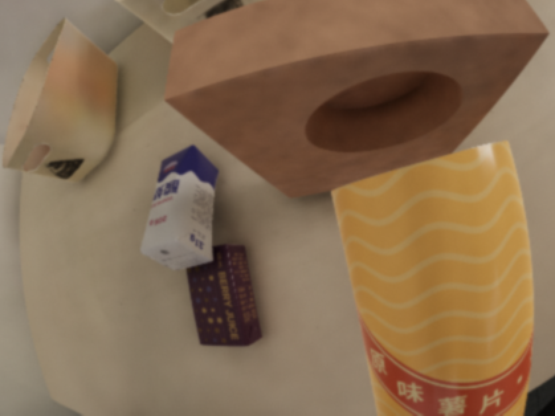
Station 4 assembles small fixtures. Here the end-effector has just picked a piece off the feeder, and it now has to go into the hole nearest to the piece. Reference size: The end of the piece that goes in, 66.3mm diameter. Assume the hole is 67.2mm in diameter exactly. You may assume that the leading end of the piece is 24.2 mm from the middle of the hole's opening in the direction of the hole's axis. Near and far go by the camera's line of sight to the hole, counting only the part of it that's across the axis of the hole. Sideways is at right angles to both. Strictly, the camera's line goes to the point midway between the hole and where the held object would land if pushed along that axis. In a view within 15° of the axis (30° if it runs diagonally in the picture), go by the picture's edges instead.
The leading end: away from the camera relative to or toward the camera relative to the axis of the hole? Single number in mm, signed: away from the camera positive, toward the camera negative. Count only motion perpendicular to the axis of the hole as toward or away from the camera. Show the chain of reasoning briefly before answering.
Leading end at (420, 169), hole at (386, 121)
Gap along the axis ≈ 24.2 mm
Pushed straight in, it lands at (402, 109)
Its miss has a component of 6.0 px toward the camera
Scale that way ≈ 1.03 px/mm
Offset = 6.0 / 1.03 = 5.8 mm
Answer: -5.8
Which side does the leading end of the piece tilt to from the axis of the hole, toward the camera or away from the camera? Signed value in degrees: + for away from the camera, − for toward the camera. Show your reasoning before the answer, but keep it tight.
Leading end at (420, 169)
50 mm back along its center line: (445, 299)
If it were straight, that would be at (446, 306)
The difference has a component of 5.7 px away from the camera
At about 0.71 px/mm, that's 5.7 / 0.71 = 8.0 mm
Its rear end leans asin(8.0 / 50) = 9° that way, so its leading end points toward the camera
Answer: -9
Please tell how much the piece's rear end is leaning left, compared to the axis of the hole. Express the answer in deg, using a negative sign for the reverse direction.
0
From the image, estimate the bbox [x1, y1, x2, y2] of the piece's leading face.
[331, 140, 508, 191]
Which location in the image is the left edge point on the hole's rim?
(311, 143)
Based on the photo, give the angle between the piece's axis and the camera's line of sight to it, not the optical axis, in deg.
87°
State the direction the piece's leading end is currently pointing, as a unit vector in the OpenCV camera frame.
[-0.21, -0.96, 0.18]
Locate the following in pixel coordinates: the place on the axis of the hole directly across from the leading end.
(401, 177)
